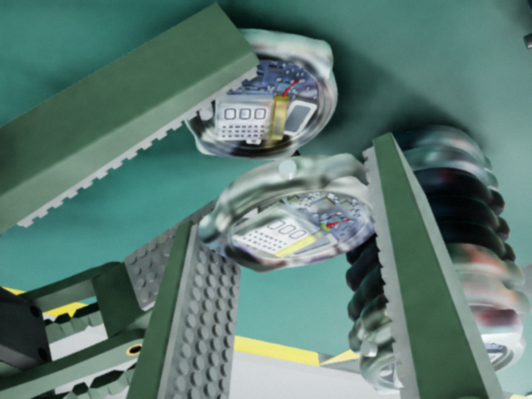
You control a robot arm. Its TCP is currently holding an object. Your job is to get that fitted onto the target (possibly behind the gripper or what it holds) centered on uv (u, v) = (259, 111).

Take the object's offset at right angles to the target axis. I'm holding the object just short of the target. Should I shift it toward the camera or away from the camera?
I should shift it toward the camera.
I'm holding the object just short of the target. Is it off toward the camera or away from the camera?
It's off away from the camera.
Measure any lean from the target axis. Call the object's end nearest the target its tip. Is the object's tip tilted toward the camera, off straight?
Yes.
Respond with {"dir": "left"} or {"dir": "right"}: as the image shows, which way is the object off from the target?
{"dir": "right"}
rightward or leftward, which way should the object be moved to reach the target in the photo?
leftward
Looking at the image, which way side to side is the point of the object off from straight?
Left
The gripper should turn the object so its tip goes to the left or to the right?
So the tip goes to the right.
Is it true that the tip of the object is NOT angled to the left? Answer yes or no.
no
